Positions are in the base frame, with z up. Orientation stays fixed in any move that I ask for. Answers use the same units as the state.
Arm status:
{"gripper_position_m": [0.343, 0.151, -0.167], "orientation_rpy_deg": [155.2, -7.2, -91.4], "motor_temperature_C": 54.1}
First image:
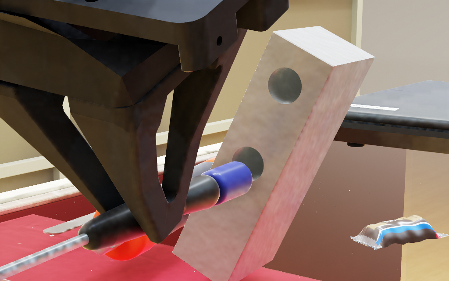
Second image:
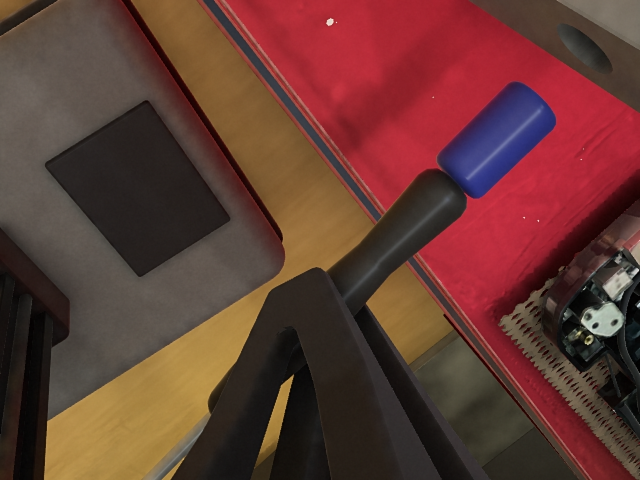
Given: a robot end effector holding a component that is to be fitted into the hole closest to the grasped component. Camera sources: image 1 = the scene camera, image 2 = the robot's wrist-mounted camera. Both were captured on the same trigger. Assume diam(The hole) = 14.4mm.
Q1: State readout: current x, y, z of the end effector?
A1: [0.343, 0.151, -0.167]
